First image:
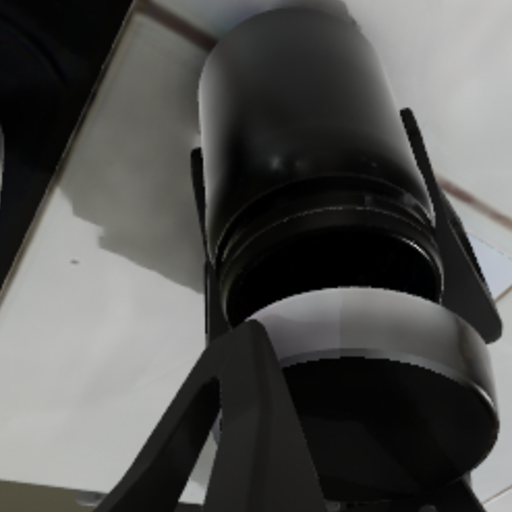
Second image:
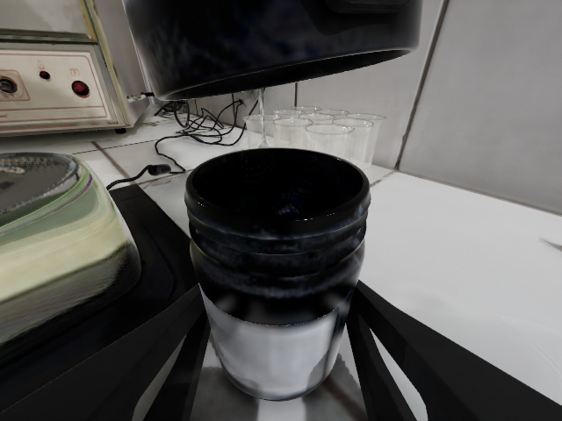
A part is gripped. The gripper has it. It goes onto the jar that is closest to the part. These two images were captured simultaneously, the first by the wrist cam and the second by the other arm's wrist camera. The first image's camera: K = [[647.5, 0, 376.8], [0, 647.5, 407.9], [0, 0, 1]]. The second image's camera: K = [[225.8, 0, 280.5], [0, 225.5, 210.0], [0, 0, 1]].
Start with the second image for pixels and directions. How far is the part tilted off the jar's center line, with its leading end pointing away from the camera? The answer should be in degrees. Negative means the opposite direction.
-4.9
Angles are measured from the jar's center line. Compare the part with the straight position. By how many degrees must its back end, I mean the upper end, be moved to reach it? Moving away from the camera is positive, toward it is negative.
-4.9°
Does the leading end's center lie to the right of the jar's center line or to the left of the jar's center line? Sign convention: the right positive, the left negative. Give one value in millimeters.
1.1
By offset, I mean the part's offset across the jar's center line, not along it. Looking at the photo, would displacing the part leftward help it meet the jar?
Yes
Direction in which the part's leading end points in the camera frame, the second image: [0.16, 0.88, 0.45]
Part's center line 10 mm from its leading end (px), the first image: (356,417)
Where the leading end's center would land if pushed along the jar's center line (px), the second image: (281,169)
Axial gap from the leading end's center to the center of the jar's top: 26.1 mm
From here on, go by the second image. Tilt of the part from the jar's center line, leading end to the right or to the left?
Right
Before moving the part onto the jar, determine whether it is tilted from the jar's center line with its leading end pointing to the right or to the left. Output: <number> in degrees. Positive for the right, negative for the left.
9.8
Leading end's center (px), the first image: (356,382)
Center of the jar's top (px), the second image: (277,171)
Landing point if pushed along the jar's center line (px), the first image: (339,301)
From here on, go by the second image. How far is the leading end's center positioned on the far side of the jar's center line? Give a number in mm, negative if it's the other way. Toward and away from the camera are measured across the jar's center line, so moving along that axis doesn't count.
2.4
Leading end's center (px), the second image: (281,79)
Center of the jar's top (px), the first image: (337,307)
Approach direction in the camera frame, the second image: [-0.01, 0.85, 0.53]
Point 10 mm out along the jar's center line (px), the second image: (277,140)
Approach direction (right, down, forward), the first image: [-0.19, -0.84, 0.51]
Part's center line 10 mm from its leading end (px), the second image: (275,35)
